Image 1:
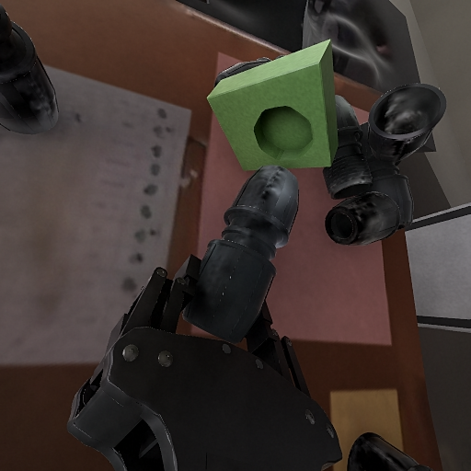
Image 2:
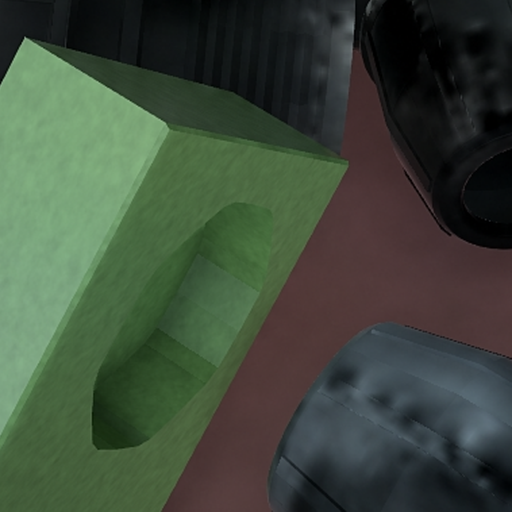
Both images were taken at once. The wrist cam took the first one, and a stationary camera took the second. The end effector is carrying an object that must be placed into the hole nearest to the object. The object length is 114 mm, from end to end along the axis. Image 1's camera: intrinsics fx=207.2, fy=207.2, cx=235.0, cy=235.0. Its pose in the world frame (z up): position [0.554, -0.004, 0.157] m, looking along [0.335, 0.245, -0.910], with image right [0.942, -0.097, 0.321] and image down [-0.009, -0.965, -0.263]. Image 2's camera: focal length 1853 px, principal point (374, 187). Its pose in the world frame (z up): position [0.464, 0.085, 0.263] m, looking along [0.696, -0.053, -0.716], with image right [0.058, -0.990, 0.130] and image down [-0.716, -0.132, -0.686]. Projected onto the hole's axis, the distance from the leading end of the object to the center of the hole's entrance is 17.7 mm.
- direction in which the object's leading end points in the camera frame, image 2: [-0.82, -0.48, 0.32]
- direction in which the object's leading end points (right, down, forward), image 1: [0.40, -0.83, 0.39]
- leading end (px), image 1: (276, 181)
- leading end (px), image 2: (328, 414)
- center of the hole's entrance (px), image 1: (282, 136)
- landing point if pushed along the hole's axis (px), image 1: (283, 165)
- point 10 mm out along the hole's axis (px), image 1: (277, 146)
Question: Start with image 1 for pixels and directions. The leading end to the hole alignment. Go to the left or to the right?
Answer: left
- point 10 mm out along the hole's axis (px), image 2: (240, 363)
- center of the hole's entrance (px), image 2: (185, 327)
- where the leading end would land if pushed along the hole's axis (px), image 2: (237, 355)
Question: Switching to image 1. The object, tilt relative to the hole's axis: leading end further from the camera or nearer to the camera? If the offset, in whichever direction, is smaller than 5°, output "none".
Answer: none
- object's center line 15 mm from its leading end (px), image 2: (408, 465)
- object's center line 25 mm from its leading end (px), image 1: (265, 206)
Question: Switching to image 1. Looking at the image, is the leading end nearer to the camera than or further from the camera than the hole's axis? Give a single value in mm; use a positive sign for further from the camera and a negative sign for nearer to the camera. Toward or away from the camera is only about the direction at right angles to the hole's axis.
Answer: +23.4
